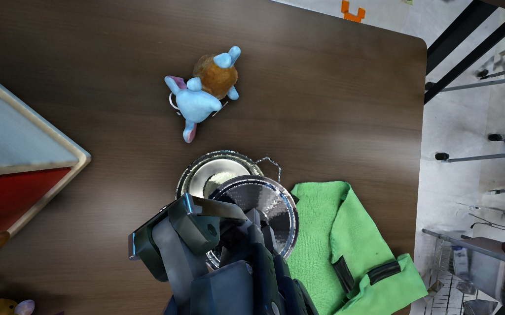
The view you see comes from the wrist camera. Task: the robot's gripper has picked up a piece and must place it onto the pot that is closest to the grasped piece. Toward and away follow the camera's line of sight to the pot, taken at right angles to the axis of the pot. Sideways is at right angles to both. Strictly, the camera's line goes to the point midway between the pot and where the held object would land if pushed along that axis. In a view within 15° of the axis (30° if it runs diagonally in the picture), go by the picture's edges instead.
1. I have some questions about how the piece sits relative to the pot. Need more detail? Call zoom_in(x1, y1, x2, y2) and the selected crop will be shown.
zoom_in(160, 80, 380, 300)
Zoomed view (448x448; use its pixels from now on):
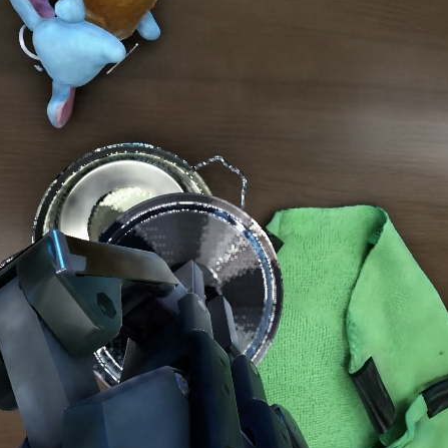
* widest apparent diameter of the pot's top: 192 px
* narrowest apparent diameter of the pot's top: 183 px
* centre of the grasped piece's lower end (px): (183,298)
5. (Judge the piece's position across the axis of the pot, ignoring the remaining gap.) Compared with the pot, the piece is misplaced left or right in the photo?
Right
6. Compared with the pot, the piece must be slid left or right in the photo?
Left
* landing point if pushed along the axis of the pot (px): (171,276)
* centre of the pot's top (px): (131,236)
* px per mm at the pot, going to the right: 1.9
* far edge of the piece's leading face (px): (225,389)
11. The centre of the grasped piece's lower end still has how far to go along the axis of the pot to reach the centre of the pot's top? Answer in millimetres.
Unclear when looking along the axis: about 24 to 46 mm. A look from the side would settle it.
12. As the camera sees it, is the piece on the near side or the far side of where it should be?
the far side
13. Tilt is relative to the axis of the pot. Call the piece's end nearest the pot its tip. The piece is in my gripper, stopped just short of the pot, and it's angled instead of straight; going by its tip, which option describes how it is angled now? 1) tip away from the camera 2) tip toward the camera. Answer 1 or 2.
1
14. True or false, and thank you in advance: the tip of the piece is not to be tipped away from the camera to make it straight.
True
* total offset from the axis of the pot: 31.3 mm
